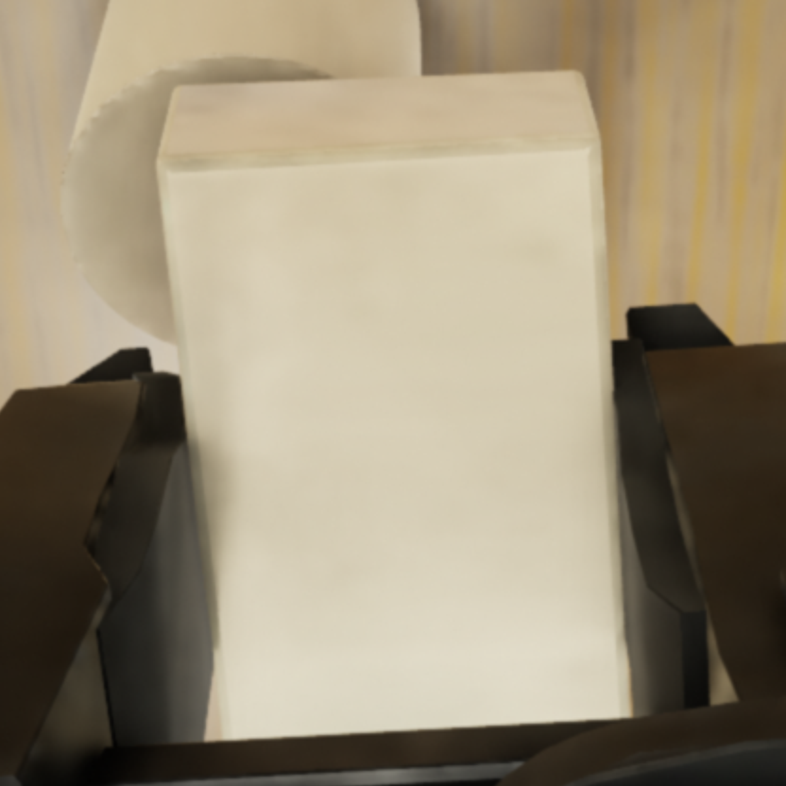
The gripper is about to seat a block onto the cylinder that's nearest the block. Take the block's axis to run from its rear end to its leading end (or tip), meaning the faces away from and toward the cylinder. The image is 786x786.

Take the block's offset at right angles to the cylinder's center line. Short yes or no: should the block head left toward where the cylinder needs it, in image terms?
Yes
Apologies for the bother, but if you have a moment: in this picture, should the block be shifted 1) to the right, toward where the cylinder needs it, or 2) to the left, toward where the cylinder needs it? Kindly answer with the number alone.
2
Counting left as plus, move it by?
14.0 mm
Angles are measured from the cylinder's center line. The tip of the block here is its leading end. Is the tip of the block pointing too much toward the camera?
No
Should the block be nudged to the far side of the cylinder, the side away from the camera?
No
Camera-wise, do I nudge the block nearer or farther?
nearer
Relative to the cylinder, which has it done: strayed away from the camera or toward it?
away
